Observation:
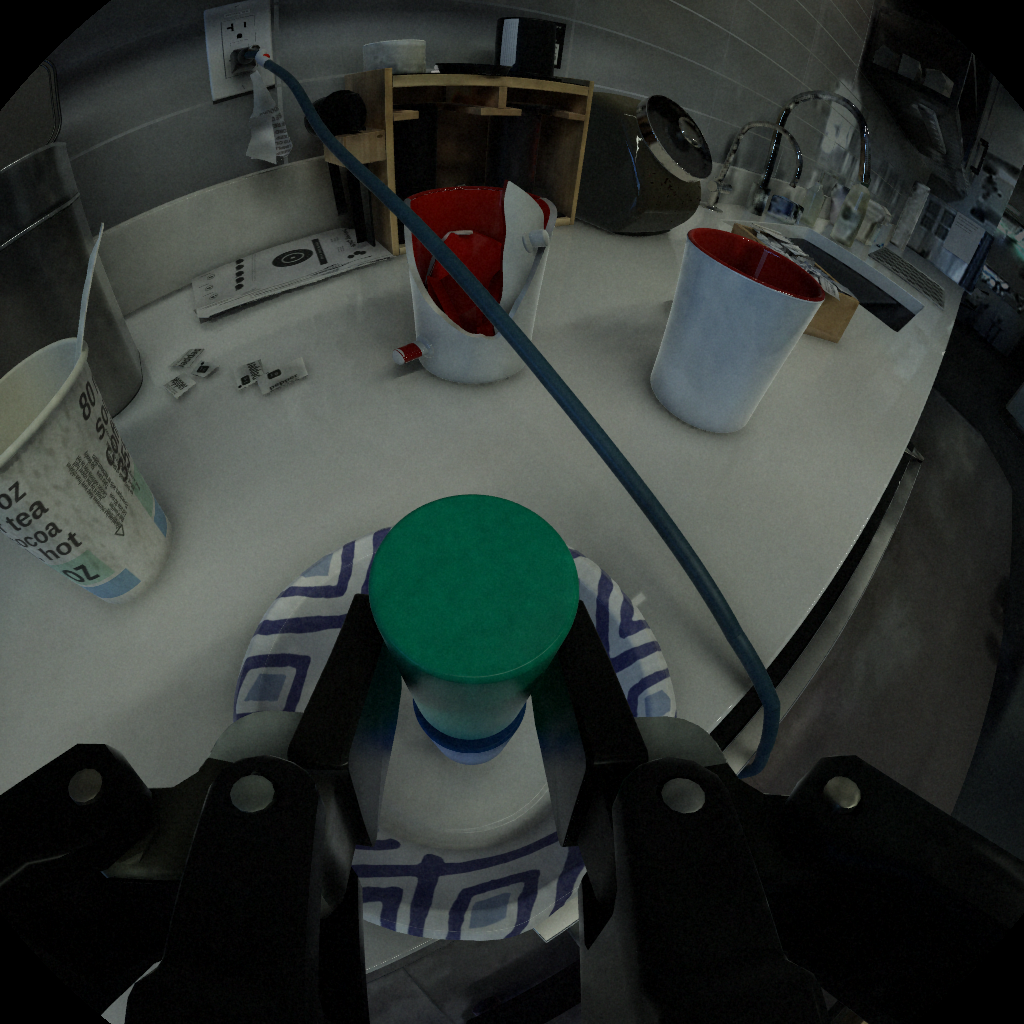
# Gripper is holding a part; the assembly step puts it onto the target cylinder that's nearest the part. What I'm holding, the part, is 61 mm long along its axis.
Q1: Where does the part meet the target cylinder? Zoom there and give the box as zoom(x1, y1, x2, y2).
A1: zoom(280, 500, 610, 830)
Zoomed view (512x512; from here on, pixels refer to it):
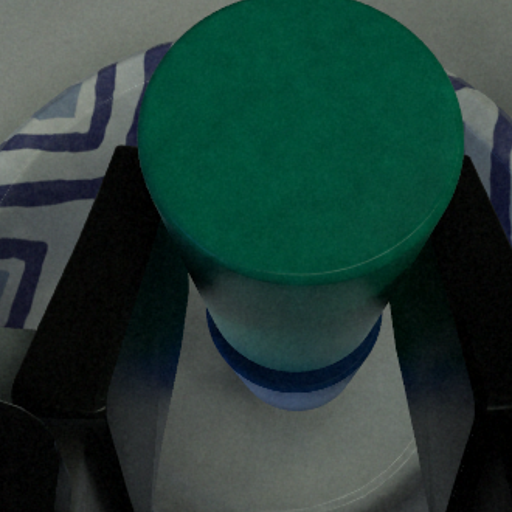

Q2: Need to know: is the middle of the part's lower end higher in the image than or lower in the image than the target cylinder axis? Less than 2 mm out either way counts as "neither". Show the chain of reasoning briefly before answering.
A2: Lower end at (294, 288), target cylinder at (294, 305)
Gap along the axis ≈ 1.5 mm
Pushed straight on, it lands at (294, 290)
Its miss has a component of 15.1 px toward the top of the picture
Scale that way ≈ 5.8 px/mm
Offset = 15.1 / 5.8 = 2.6 mm
Answer: Higher

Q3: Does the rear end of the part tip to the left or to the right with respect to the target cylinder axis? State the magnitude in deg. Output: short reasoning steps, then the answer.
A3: Lower end at (294, 288)
50 mm back along its center line: (299, 168)
If it were straight, that would be at (291, 168)
The difference has a component of 7.5 px to the right
At about 10.26 px/mm, that's 7.5 / 10.26 = 0.7 mm
Its rear end leans asin(0.7 / 50) = 1° that way, so its lower end points to the left
Answer: Right, 1°

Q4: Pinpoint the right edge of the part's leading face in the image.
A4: (380, 290)

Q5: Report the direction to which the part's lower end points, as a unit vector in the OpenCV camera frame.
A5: [-0.10, 0.58, 0.81]

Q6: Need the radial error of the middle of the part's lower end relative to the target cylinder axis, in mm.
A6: 2.6 mm
